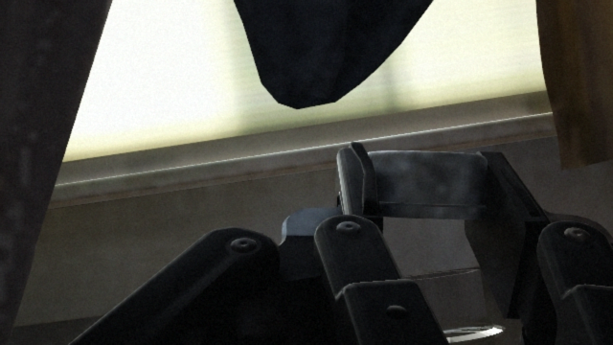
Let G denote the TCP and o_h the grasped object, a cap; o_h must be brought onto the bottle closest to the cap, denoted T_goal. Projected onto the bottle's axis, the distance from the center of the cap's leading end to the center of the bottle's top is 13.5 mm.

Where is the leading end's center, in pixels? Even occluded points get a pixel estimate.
(421, 216)

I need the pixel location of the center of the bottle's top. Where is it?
(428, 275)

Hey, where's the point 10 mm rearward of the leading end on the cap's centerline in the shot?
(423, 172)

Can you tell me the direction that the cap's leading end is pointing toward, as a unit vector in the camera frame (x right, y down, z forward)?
[-0.03, 1.00, -0.02]

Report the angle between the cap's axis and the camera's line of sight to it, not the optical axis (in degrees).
88

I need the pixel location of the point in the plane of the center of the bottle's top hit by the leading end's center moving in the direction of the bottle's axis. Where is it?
(430, 276)

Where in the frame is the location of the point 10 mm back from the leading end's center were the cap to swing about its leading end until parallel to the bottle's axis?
(415, 172)

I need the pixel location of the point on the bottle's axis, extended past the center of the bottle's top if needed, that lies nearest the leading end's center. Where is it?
(419, 216)

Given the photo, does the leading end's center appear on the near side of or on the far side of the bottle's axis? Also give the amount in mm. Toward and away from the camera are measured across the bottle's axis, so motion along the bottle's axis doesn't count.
Unclear from this view: probably between 7.0 mm to the near side and 11.0 mm to the far side. I'd look again from closer, or from another side.

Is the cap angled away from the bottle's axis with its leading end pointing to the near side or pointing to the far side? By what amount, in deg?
4° to the far side

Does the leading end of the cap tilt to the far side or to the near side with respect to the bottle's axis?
far side

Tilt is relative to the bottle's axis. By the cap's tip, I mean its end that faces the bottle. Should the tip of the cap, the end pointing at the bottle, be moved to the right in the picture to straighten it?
Yes

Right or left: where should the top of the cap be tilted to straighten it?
left

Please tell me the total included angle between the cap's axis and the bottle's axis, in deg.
10
